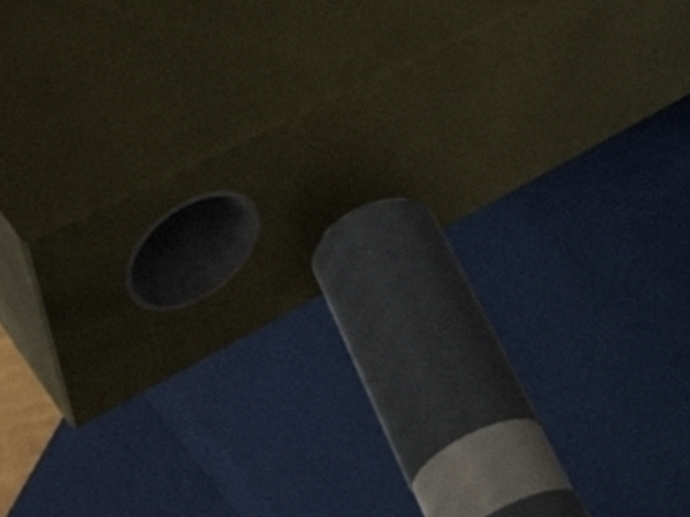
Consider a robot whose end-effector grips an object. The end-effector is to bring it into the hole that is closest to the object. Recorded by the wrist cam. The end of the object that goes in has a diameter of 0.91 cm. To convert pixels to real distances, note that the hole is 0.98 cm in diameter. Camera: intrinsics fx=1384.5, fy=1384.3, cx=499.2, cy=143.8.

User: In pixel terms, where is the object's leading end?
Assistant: (370, 235)

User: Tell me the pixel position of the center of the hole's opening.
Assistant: (194, 252)

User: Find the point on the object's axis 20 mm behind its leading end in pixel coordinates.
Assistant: (490, 485)

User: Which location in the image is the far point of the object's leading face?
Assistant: (390, 261)

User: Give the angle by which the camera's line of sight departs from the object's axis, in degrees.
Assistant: 59°

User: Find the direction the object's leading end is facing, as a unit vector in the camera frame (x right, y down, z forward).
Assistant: [-0.42, -0.74, 0.53]

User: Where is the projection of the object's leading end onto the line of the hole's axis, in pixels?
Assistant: (255, 324)

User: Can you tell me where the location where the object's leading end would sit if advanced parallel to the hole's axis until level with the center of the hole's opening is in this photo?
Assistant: (306, 168)

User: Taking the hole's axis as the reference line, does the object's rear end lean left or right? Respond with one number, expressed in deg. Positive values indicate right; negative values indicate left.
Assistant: -15

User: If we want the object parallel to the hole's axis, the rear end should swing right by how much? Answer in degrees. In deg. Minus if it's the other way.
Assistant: 15

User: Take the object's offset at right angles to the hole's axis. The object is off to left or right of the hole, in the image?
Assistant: Right

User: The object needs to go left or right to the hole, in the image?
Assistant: Left

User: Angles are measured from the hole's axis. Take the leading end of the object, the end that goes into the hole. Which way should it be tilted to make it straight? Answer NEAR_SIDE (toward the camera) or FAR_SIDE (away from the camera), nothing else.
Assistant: FAR_SIDE

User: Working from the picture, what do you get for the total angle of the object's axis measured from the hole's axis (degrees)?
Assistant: 15°
